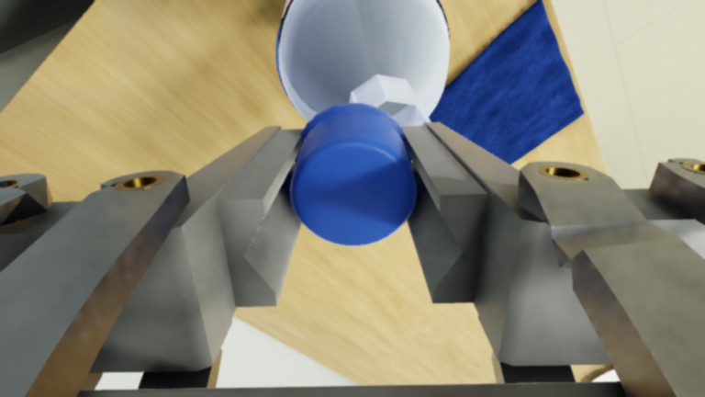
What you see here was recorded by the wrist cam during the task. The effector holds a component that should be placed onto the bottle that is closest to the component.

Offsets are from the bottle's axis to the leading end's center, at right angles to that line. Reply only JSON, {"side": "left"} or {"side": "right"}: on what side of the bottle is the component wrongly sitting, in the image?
{"side": "left"}
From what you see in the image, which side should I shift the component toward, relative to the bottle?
The right
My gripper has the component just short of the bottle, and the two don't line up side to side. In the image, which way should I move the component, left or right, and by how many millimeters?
Right, 13.4 mm
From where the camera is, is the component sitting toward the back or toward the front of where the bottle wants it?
front
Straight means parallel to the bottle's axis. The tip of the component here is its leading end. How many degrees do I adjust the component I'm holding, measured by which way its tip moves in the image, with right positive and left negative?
-3°
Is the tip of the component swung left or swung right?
It's swung right.
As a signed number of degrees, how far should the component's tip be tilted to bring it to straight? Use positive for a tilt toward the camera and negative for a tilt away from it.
+8°
